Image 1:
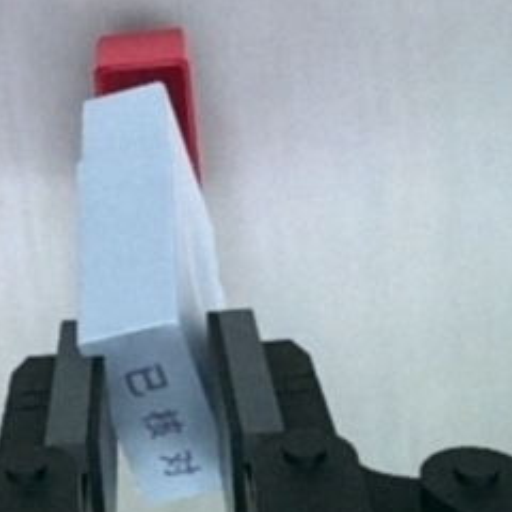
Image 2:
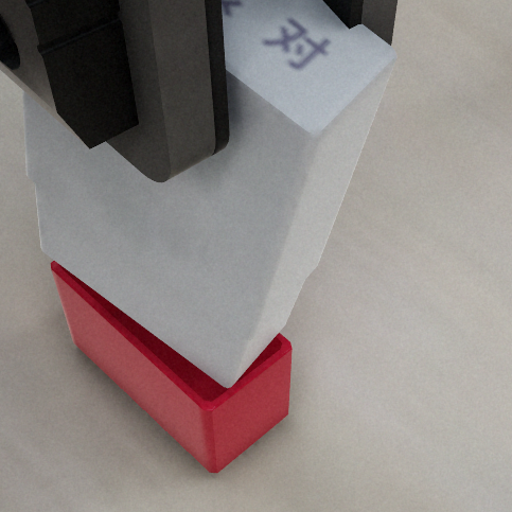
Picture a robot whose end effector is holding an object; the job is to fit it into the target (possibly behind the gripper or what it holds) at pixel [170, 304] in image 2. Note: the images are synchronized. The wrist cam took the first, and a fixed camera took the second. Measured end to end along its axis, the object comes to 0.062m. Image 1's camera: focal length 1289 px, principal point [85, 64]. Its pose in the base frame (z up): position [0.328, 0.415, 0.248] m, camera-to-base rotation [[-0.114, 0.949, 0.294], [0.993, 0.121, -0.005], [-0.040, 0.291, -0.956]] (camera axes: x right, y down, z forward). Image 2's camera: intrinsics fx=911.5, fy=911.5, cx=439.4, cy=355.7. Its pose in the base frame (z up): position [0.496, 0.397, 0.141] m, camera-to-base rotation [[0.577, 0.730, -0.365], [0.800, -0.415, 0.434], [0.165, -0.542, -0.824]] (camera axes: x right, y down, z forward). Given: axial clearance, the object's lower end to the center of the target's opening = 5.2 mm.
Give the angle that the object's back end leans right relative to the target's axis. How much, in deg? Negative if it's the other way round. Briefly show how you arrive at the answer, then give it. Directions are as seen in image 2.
Leading end at [167, 286]
20 mm back along its center line: [178, 217]
If it were straight, that would be at [155, 194]
The difference has a component of 19.7 px right
At about 7.86 px/mm, that's 19.7 / 7.86 = 2.5 mm
Its back end leans asin(2.5 / 20) = 7° that way, so its leading end points left
Answer: 7
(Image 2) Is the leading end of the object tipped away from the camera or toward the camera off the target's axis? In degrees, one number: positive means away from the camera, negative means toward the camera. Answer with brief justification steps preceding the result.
If it were straight, the object would be seen about 37° from end-on
It's seen about 27° from end-on
Its back end leans 37 - 27 = 10° toward the camera, so its leading end points away from the camera
Answer: 10
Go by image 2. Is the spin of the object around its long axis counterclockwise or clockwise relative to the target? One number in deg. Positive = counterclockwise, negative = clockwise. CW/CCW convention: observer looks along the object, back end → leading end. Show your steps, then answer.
Across its leading end, its midline runs from [74, 216] to [259, 355]
Matched to the target, that would run from [91, 204] to [244, 368]
So it's rolled about 11° counterclockwise
Answer: 11
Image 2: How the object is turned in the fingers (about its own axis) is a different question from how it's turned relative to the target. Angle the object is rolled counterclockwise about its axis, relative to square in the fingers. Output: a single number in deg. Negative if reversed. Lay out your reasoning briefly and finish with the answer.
Across its leading end, its midline runs from [74, 216] to [259, 355]
Square in the fingers, that would run from [94, 202] to [241, 371]
So it's rolled about 13° counterclockwise
Answer: 13
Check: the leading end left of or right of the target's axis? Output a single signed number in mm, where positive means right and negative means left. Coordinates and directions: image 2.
-0.1
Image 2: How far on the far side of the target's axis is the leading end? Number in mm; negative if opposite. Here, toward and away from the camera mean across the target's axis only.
-0.3
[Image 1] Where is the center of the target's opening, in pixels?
[150, 156]
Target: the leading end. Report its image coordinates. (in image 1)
[149, 168]
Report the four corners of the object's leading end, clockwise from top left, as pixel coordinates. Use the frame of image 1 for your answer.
[81, 102], [162, 80], [213, 230], [137, 248]
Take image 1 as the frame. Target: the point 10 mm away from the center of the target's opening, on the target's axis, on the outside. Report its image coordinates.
[151, 176]
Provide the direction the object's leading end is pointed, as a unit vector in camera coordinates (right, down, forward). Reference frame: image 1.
[0.02, -0.50, 0.87]
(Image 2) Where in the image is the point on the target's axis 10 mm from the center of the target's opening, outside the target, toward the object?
[165, 264]
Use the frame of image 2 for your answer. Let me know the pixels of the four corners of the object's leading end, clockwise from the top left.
[38, 248], [108, 186], [288, 321], [228, 390]
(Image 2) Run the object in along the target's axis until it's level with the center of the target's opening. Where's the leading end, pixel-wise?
[170, 306]
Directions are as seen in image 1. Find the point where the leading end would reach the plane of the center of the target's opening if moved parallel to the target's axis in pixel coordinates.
[149, 157]
